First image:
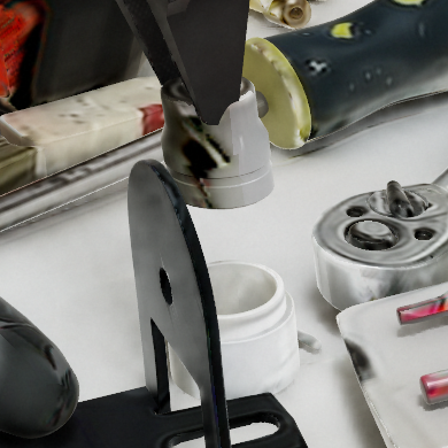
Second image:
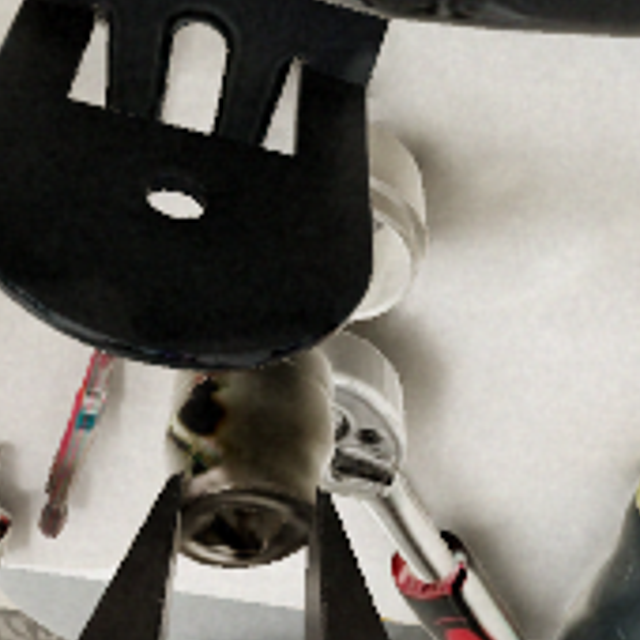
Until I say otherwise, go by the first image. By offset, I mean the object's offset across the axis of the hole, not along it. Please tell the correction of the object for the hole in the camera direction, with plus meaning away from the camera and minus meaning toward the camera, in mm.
+12.1 mm
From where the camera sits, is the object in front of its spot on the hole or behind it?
in front
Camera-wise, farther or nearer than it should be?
Nearer
